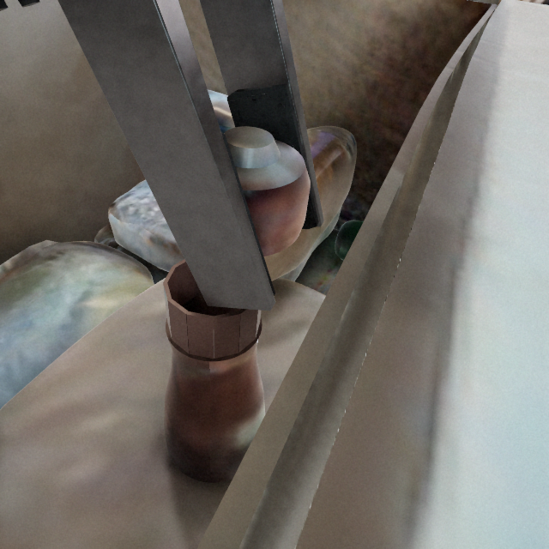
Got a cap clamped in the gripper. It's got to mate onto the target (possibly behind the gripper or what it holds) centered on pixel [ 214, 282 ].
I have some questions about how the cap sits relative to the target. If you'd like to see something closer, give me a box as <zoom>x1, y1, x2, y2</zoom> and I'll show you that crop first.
<zoom>90, 20, 400, 330</zoom>
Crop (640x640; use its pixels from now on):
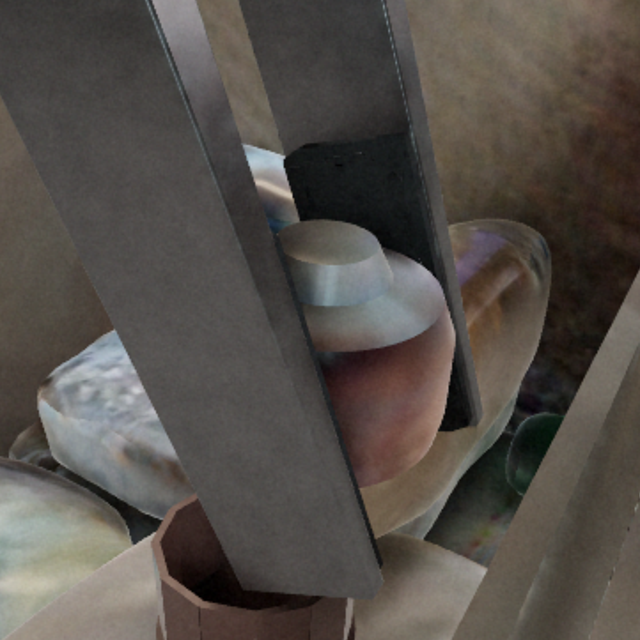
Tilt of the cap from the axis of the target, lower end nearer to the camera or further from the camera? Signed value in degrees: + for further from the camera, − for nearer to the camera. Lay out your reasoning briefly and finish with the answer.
Lower end at (320,416)
30 mm back along its center line: (327,244)
If it were straight, that would be at (329,242)
The difference has a component of 2.0 px nearer to the camera
At about 2.91 px/mm, that's 2.0 / 2.91 = 0.7 mm
Its back end leans asin(0.7 / 30) = 1° that way, so its lower end points further from the camera
So: 1
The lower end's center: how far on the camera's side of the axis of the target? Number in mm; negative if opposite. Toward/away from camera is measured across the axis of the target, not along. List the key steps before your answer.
Lower end at (320,416), target at (257,541)
Gap along the axis ≈ 18.7 mm
Pushed straight on, it lands at (316,503)
Its miss has a component of 39.7 px further from the camera
Scale that way ≈ 3.75 px/mm
Offset = 39.7 / 3.75 = 10.6 mm
So: -10.6
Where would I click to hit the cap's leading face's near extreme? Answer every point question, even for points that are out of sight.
(322,492)
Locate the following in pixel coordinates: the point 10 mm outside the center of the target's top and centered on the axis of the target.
(256,495)
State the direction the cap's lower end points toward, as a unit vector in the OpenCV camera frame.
[-0.08, 0.74, 0.67]
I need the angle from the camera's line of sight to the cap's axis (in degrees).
55°
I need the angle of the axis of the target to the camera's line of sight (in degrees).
48°
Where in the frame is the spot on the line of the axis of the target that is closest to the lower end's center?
(256,452)
